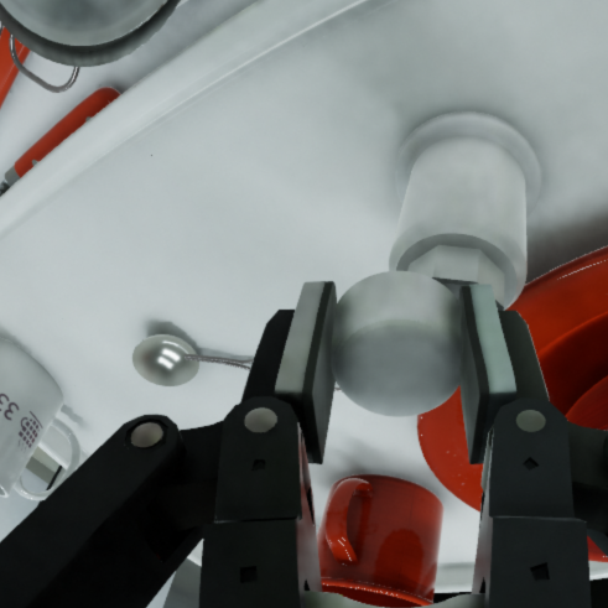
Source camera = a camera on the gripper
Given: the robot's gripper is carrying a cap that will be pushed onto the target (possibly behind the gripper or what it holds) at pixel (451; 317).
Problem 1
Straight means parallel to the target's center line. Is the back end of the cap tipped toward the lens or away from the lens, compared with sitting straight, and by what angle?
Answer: Toward the lens, 14.3°
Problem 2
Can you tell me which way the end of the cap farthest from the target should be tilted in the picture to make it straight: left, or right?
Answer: Left
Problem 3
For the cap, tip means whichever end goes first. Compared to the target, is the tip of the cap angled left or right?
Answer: Left.
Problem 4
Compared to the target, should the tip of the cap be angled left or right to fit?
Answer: Right.
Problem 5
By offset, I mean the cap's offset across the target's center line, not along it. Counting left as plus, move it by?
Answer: -12 mm
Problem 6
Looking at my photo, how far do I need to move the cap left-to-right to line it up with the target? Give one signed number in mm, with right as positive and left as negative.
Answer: +12 mm
